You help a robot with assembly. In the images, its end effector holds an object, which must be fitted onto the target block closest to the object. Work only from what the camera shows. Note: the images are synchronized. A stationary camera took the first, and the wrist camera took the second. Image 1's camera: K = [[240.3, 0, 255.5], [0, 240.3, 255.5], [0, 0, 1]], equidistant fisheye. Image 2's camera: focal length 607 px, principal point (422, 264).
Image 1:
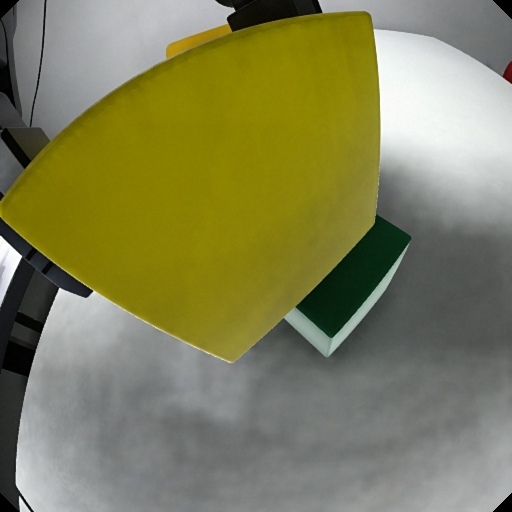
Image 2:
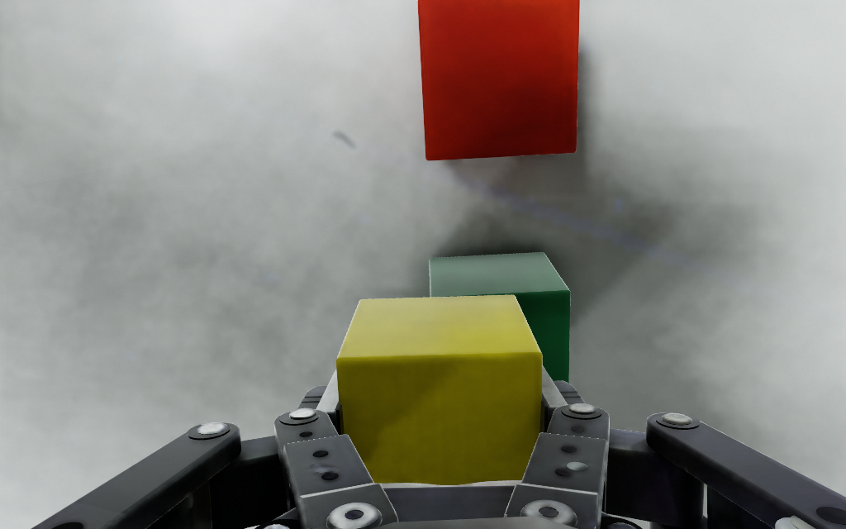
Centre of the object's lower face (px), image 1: (249, 237)
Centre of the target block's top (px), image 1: (324, 242)
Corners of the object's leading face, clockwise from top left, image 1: (154, 249), (259, 164), (375, 224), (232, 365)
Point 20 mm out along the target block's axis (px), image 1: (323, 204)
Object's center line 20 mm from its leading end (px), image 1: (221, 183)
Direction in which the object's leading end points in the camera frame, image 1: [0.29, 0.55, 0.78]
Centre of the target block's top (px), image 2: (501, 358)
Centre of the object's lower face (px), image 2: (439, 368)
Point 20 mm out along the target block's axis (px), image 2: (509, 385)
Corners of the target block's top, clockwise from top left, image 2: (429, 297), (572, 290), (569, 415), (436, 421)
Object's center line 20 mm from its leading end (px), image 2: (440, 396)
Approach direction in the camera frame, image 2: [0.00, -0.30, 0.95]
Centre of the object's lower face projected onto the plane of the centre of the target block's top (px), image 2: (437, 341)
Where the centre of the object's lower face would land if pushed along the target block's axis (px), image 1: (265, 272)
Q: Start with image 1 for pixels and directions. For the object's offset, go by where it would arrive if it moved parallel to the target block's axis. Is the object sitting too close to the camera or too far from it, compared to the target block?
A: Too close
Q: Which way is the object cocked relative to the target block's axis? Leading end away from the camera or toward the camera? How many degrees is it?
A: 3 degrees toward
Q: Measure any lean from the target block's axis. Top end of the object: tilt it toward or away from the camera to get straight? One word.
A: toward
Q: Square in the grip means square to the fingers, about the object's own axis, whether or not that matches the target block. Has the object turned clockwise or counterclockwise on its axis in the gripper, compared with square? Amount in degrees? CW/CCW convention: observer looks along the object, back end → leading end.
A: 0 degrees
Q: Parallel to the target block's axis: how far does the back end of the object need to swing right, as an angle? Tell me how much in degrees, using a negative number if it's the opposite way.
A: 3
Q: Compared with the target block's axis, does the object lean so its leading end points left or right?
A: Right
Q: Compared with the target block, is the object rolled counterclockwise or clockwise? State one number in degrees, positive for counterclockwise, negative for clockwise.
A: -1
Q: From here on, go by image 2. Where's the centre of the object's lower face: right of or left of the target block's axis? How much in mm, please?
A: 21.7 mm left
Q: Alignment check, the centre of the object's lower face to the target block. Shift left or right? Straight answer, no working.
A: Right
